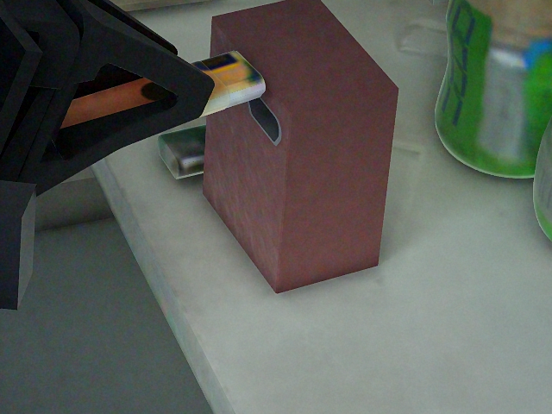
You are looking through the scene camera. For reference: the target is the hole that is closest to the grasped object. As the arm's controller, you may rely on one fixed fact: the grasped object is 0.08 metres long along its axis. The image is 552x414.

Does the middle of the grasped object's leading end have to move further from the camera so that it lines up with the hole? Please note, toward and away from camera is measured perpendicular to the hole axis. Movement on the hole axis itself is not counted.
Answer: Yes
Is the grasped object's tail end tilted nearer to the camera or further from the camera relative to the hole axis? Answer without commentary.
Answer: Nearer
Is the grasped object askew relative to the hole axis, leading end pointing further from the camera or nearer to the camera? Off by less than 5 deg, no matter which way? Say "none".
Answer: none
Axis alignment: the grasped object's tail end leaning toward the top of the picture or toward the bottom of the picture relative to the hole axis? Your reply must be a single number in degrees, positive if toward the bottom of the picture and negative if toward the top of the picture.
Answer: 4.0
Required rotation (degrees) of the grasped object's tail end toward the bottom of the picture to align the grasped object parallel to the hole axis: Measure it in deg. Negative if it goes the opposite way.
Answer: -4.0
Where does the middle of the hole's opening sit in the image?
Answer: (263, 116)
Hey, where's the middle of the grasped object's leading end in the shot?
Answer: (249, 73)
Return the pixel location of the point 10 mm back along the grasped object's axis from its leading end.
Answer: (224, 81)
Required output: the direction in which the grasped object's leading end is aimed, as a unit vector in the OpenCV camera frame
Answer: [0.85, -0.30, 0.44]
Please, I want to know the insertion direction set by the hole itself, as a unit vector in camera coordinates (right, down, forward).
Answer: [0.89, -0.23, 0.38]
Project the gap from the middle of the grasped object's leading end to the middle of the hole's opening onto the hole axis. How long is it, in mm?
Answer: 2.9 mm
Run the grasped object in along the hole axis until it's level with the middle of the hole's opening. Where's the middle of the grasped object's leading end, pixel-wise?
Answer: (257, 71)
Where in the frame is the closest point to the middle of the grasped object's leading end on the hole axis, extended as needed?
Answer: (256, 118)
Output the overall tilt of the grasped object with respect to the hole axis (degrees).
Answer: 5.5 deg
